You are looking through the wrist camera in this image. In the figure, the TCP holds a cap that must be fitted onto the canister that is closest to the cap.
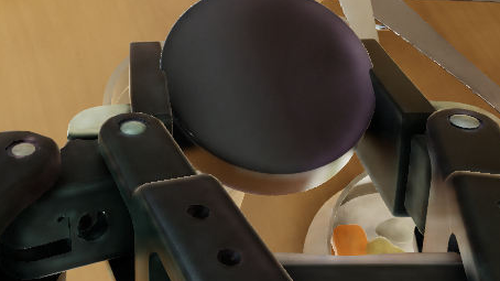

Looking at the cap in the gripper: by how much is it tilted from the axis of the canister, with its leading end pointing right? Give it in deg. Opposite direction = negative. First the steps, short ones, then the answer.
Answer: Leading end at (258, 97)
10 mm back along its center line: (265, 74)
If it were straight, that would be at (265, 74)
The difference has a component of 0.3 px right
At about 4.95 px/mm, that's 0.3 / 4.95 = 0.1 mm
Its top leans asin(0.1 / 10) = 1° that way, so its leading end points left
Final answer: -1

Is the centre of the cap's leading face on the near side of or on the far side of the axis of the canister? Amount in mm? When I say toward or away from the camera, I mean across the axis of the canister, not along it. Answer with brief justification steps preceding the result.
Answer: Leading end at (258, 97), canister at (180, 105)
Gap along the axis ≈ 18.3 mm
Pushed straight on, it lands at (248, 134)
Its miss has a component of 14.6 px to the near side
Scale that way ≈ 3.72 px/mm
Offset = 14.6 / 3.72 = 3.9 mm
Final answer: Near side, 3.9 mm

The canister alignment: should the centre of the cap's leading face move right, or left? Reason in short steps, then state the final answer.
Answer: Leading end at (258, 97), canister at (180, 105)
Gap along the axis ≈ 18.3 mm
Pushed straight on, it lands at (248, 134)
Its miss has a component of 72.5 px right
Scale that way ≈ 4.2 px/mm
Offset = 72.5 / 4.2 = 17.3 mm
Final answer: Left

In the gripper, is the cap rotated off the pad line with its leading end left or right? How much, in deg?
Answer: 0°

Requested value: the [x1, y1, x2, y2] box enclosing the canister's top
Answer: [104, 40, 258, 178]

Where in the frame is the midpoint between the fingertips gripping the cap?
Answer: (248, 77)

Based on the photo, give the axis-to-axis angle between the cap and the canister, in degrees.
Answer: 1°
